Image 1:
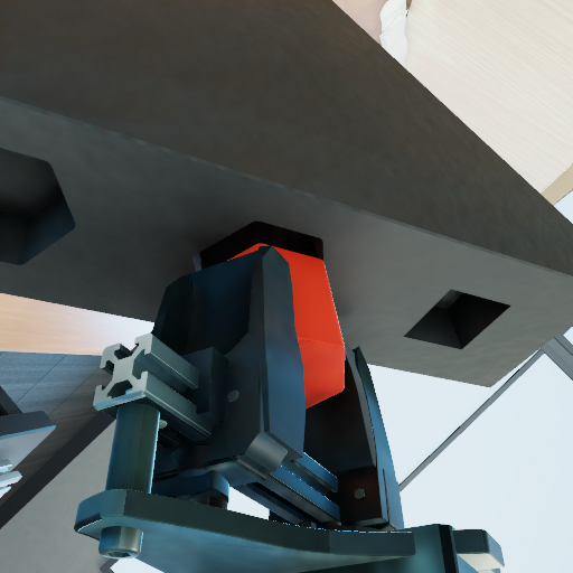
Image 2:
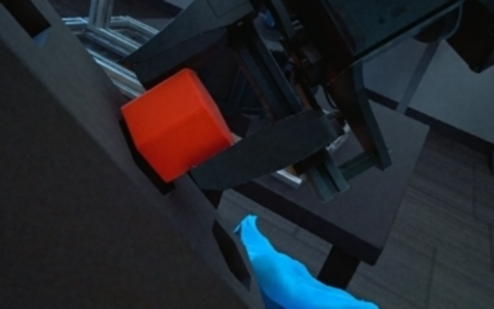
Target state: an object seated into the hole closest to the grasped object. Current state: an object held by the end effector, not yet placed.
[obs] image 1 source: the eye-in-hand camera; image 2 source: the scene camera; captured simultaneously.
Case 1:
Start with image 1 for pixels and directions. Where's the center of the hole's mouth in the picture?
x=261, y=273

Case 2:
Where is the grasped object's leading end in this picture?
x=264, y=291

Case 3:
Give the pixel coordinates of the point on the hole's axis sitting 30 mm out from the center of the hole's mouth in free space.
x=276, y=376

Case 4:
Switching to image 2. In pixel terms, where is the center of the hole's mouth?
x=148, y=155

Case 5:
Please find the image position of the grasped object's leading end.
x=149, y=142

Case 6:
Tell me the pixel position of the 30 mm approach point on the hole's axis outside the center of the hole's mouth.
x=219, y=112

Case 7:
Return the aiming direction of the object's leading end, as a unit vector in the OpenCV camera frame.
[-0.86, 0.50, 0.10]

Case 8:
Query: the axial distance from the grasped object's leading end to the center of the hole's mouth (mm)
2.3

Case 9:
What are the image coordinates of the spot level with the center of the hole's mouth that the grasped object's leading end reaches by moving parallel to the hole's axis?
x=143, y=146

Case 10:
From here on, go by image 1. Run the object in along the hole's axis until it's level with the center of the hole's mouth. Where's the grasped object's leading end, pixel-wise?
x=263, y=284

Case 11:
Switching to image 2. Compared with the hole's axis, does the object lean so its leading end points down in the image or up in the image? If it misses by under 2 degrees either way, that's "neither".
neither

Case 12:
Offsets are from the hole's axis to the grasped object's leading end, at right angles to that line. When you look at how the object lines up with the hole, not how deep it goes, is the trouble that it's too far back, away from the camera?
Yes

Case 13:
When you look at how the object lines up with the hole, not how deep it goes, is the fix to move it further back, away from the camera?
No

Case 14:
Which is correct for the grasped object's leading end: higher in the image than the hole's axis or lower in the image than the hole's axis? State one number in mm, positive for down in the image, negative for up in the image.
-3.8

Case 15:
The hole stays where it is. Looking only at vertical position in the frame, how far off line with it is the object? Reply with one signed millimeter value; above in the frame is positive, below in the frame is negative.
+3.8 mm
